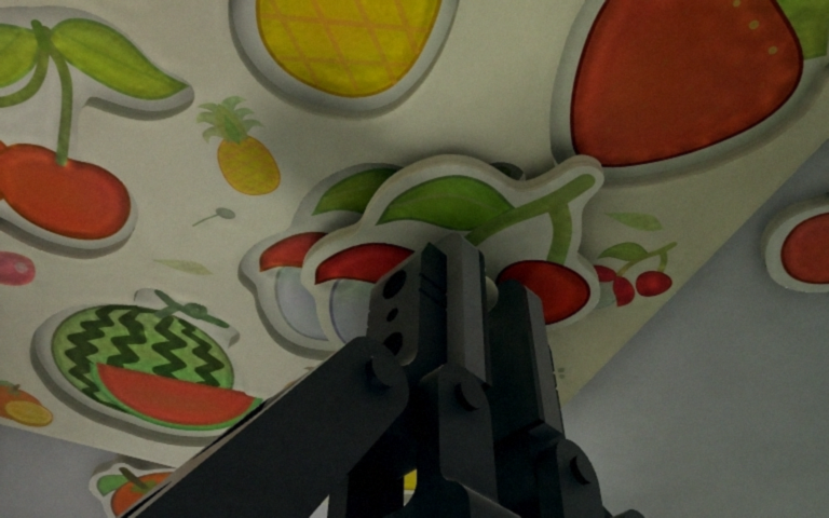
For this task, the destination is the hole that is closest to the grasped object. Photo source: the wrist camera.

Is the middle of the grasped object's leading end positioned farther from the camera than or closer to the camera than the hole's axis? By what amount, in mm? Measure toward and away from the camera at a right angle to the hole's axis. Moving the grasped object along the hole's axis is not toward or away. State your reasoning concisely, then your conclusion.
Leading end at (451, 261), hole at (385, 268)
Gap along the axis ≈ 3.2 mm
Pushed straight in, it lands at (451, 251)
Its miss has a component of 18.3 px closer to the camera
Scale that way ≈ 3.21 px/mm
Offset = 18.3 / 3.21 = 5.7 mm
=> closer, 5.7 mm
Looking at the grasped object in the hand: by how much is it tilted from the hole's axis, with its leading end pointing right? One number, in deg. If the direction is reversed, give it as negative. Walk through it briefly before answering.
Leading end at (451, 261)
10 mm back along its center line: (451, 294)
If it were straight, that would be at (452, 293)
The difference has a component of 0.9 px left
At about 4.72 px/mm, that's 0.9 / 4.72 = 0.2 mm
Its tail end leans asin(0.2 / 10) = 1° that way, so its leading end points right
=> 1
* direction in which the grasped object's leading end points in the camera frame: [0.04, -0.68, 0.73]
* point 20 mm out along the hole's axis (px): (381, 334)
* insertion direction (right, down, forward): [0.02, -0.68, 0.73]
